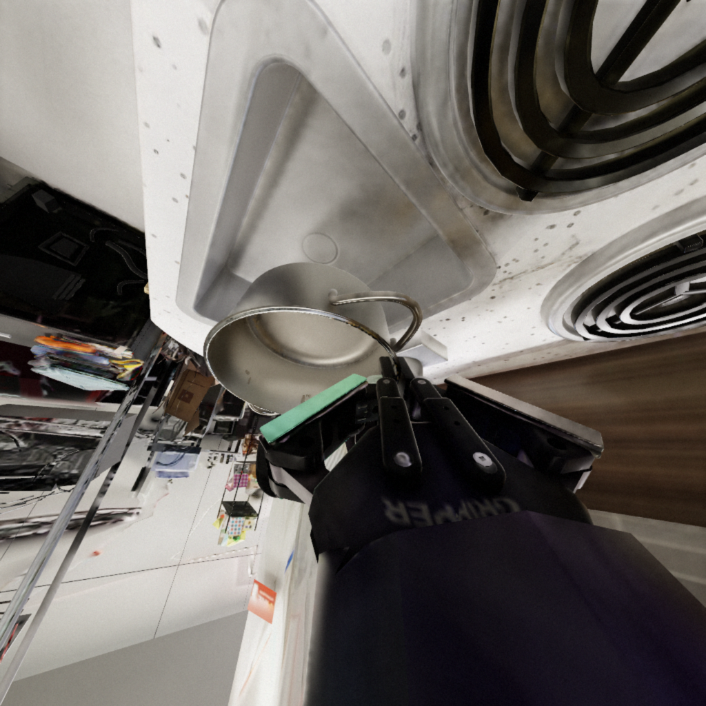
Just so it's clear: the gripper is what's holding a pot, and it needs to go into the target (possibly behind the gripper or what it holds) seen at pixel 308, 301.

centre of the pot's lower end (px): [317, 321]
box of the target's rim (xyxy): [190, 28, 480, 361]
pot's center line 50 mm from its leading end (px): [309, 367]
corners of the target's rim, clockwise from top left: [268, 28], [480, 283], [317, 361], [190, 313]
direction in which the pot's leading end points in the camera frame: [0.02, -0.77, 0.64]
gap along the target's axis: 17.7 mm
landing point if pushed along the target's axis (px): [320, 305]
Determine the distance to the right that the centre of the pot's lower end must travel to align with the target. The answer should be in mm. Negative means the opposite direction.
-11.5
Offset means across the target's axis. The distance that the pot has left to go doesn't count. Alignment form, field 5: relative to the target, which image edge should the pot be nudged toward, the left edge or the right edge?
Left edge
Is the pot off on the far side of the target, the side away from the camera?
Yes
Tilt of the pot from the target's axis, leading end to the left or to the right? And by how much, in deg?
0 degrees
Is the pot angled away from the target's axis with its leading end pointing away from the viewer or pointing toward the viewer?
away
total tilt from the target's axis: 14 degrees
